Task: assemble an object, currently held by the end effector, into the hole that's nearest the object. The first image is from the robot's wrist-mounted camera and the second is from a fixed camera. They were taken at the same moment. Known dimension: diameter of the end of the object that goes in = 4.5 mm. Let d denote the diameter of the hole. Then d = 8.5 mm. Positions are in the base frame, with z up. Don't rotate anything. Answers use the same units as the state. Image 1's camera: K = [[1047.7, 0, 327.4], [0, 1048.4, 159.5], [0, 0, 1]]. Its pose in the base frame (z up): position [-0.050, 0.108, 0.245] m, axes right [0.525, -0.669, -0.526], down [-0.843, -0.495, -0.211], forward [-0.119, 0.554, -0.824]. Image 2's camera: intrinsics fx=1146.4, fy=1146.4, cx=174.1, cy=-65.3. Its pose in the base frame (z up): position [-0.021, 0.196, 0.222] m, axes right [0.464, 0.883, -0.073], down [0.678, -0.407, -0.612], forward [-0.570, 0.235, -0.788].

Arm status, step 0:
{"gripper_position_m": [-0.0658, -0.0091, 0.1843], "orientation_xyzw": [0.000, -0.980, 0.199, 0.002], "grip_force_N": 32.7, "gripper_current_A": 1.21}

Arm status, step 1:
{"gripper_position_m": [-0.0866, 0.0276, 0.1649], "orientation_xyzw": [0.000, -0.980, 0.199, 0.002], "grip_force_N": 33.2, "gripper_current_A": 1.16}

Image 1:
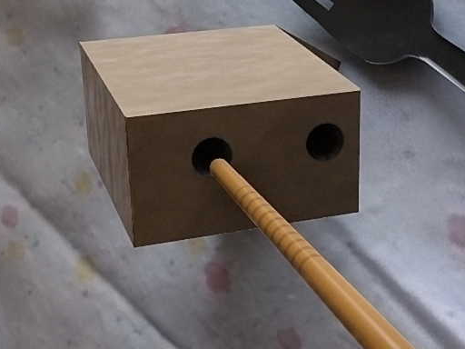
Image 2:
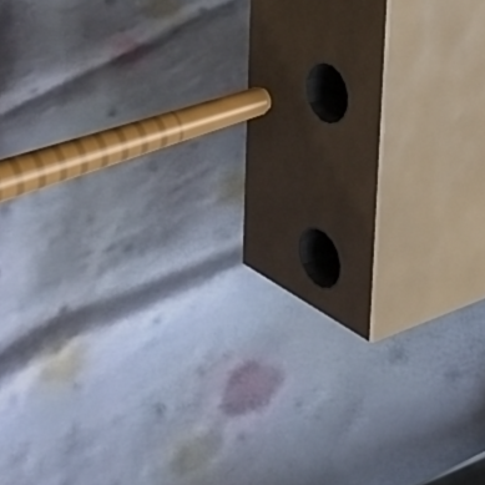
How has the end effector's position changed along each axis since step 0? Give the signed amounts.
[-0.0208, 0.0367, -0.0194]

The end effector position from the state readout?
[-0.0866, 0.0276, 0.1649]
